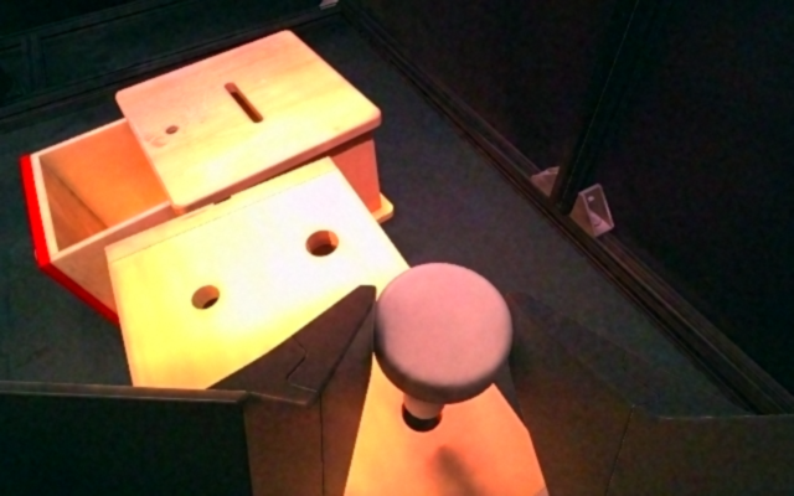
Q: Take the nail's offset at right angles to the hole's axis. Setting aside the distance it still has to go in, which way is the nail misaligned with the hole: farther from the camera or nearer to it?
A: Nearer

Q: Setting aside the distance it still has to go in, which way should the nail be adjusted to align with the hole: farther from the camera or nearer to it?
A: Farther

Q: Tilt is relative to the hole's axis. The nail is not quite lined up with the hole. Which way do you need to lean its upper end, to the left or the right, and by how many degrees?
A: To the left, 4.4°

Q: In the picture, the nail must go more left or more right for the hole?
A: More left

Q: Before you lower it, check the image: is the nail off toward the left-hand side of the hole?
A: No
